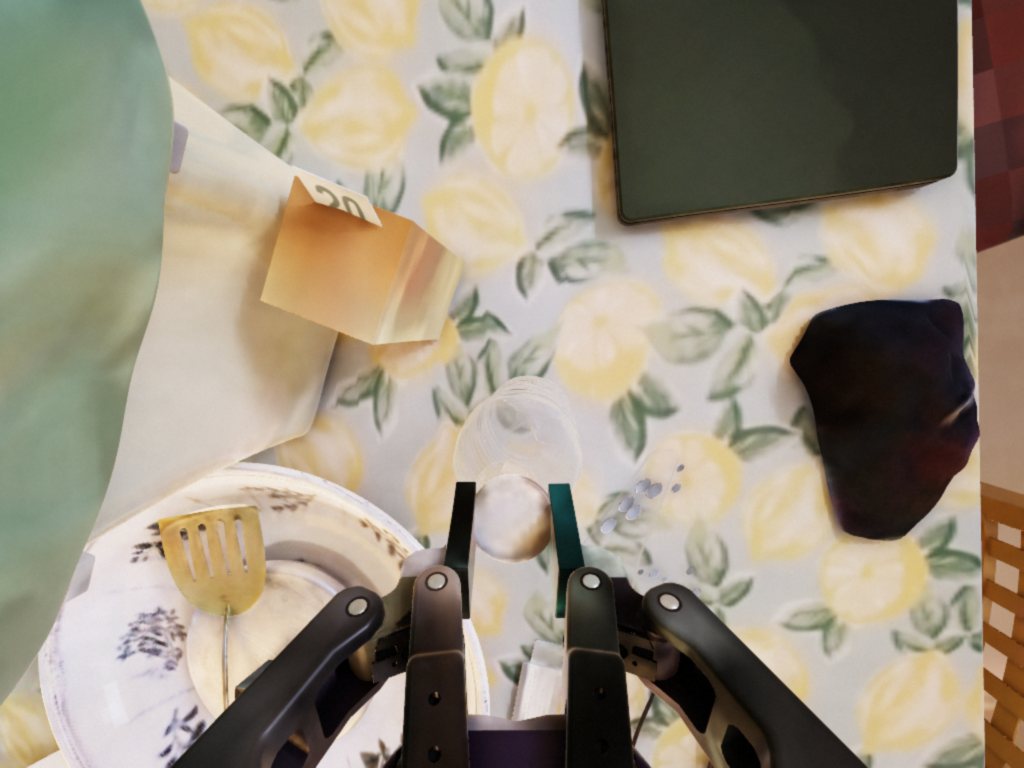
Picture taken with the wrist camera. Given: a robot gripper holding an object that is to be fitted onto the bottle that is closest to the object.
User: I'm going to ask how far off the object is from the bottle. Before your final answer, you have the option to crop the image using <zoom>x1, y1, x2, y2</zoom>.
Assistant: <zoom>440, 410, 610, 580</zoom>
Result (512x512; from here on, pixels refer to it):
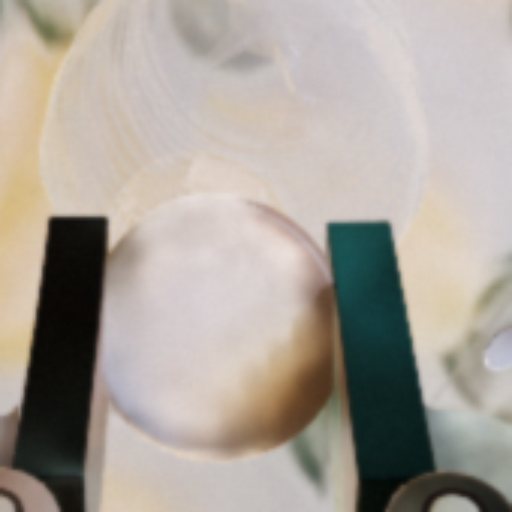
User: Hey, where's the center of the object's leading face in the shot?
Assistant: [216, 313]
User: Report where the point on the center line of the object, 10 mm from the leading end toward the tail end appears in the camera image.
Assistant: [218, 325]
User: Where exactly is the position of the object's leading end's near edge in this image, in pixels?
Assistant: [246, 194]
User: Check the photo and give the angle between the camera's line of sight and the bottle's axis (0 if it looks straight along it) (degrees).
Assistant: 21°
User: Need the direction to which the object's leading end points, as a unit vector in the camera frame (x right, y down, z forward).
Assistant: [-0.01, 0.15, 0.99]
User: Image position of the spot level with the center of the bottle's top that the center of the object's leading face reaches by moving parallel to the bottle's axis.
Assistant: [220, 295]
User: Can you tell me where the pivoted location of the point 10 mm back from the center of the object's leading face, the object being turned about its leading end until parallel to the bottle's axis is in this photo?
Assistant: [208, 348]
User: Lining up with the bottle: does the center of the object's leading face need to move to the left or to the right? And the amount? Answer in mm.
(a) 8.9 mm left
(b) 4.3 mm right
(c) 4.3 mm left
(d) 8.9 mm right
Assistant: c
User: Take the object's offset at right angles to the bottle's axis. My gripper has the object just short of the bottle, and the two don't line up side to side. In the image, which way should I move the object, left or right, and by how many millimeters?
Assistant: Left, 4.3 mm
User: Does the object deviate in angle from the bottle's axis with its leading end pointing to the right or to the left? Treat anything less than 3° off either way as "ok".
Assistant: ok
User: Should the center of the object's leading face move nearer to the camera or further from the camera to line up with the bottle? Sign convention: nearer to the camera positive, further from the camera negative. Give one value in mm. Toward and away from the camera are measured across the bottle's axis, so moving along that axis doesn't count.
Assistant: 1.9
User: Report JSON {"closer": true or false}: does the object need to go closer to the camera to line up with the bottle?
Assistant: {"closer": true}
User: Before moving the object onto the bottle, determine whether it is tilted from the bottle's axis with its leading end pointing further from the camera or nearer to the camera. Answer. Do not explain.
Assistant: Further
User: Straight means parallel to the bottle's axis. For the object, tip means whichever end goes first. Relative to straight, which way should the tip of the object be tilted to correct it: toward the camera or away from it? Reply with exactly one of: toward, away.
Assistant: toward
